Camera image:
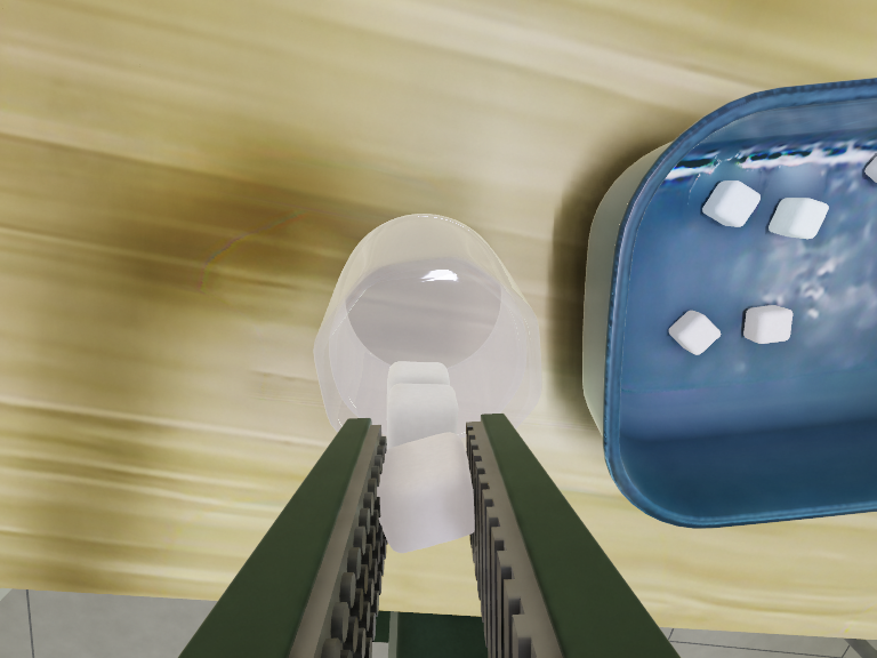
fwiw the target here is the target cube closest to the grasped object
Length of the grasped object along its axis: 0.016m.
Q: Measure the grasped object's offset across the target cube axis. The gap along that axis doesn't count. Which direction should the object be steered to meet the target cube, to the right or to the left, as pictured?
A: It should be steered to the left.
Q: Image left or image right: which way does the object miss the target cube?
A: Image right
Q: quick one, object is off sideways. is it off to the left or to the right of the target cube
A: to the right
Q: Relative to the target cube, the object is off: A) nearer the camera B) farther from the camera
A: A
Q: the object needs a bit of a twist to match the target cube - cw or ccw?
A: cw
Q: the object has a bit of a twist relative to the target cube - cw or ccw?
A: ccw
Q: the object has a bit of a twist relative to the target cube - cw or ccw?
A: ccw
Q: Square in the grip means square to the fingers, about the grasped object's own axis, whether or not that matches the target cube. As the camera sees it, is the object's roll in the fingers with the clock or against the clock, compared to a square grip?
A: against the clock
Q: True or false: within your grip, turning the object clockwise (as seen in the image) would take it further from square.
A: False
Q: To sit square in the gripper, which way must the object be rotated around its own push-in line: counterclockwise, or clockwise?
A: It must be rotated clockwise, by 15 degrees.
